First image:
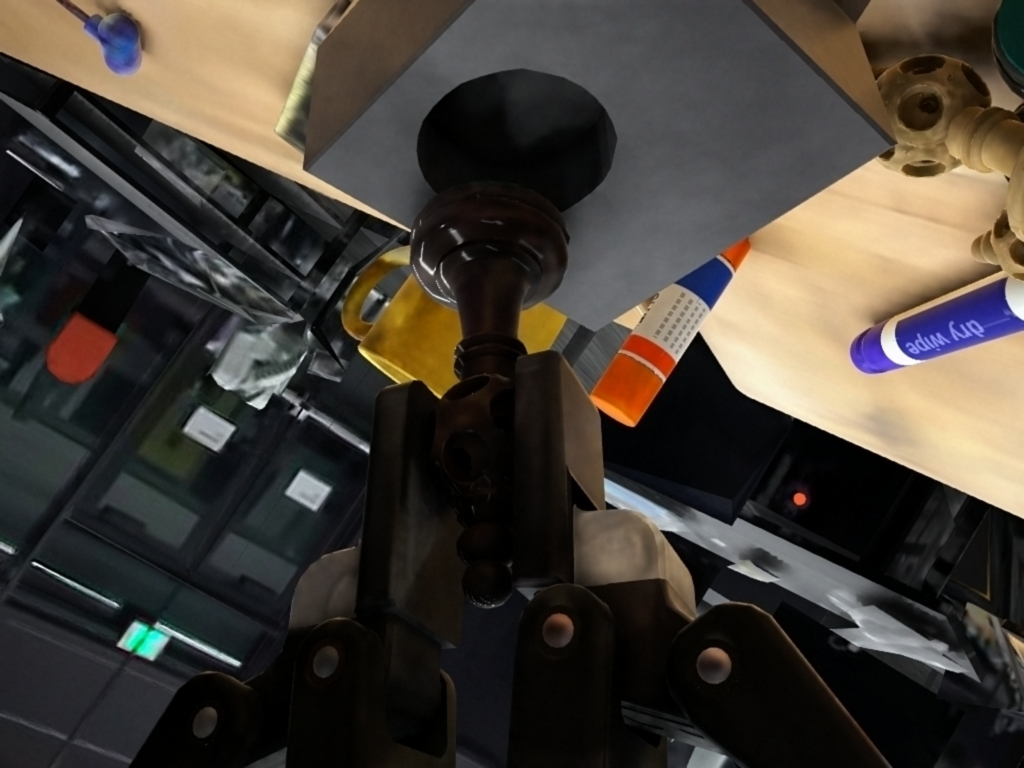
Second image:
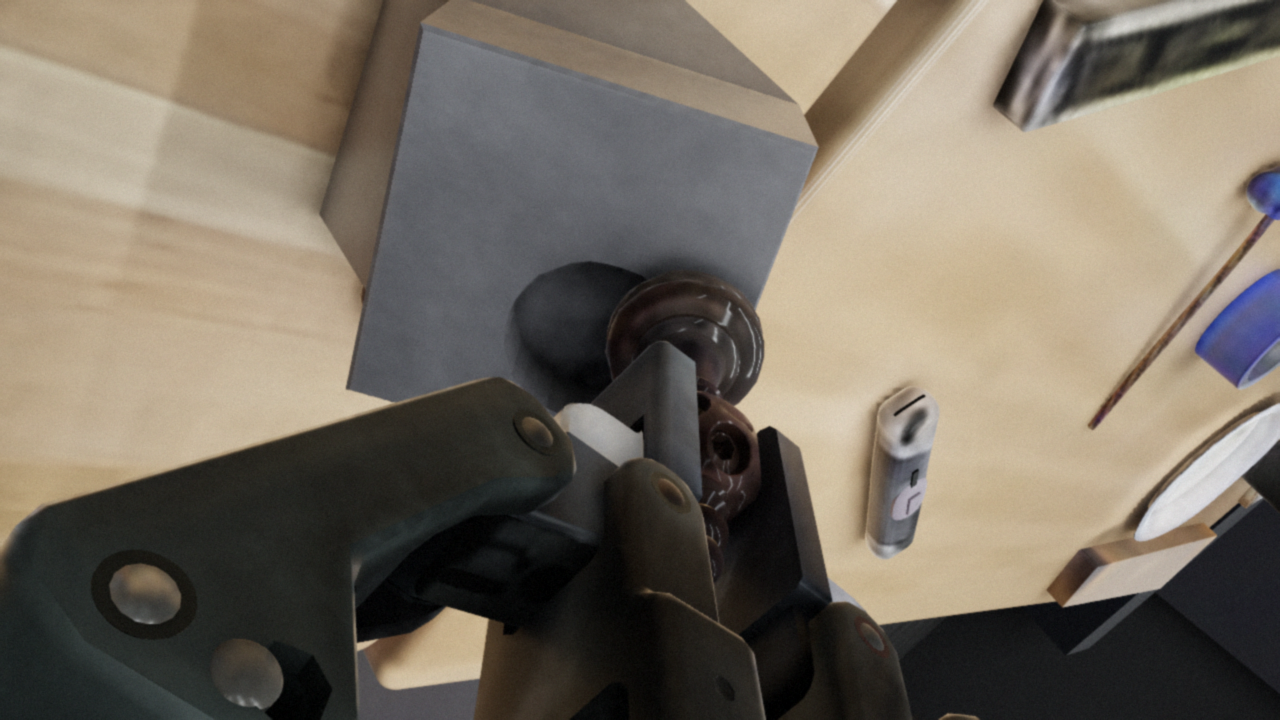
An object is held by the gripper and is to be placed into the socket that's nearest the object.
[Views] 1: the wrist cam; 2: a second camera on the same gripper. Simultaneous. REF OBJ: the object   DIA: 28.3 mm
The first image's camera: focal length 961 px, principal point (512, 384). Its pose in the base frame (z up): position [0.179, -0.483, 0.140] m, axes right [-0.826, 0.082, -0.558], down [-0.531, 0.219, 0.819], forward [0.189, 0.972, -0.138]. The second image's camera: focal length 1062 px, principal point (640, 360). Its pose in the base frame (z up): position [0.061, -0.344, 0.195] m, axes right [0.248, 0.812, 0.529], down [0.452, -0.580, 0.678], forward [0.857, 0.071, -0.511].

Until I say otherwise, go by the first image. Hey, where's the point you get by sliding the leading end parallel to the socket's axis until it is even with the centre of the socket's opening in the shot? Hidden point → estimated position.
(488, 222)
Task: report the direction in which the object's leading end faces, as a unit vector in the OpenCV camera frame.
[-0.02, -0.83, 0.55]
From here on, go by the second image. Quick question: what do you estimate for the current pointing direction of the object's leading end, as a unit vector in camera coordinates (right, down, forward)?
[0.03, -0.46, 0.89]
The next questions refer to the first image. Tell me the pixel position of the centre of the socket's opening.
(516, 151)
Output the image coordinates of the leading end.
(489, 234)
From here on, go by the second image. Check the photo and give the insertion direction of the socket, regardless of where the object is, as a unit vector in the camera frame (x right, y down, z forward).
[0.03, -0.44, 0.90]
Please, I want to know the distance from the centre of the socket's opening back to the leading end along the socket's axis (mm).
3
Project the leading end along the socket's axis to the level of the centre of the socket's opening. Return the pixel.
(684, 331)
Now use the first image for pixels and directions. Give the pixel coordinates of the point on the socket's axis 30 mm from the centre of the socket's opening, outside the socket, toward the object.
(523, 293)
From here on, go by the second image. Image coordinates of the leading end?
(684, 338)
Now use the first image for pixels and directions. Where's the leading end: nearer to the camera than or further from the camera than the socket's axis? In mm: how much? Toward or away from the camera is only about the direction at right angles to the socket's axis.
17 mm further
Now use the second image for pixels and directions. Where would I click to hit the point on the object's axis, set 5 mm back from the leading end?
(684, 350)
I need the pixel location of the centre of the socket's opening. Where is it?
(591, 344)
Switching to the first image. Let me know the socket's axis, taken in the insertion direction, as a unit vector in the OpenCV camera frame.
[-0.03, -0.84, 0.55]
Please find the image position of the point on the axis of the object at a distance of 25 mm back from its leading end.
(490, 347)
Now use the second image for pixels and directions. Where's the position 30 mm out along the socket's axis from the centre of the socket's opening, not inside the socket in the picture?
(578, 423)
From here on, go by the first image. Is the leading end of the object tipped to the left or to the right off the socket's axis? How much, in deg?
1° right
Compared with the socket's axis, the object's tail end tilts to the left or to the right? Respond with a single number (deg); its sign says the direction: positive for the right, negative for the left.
-1
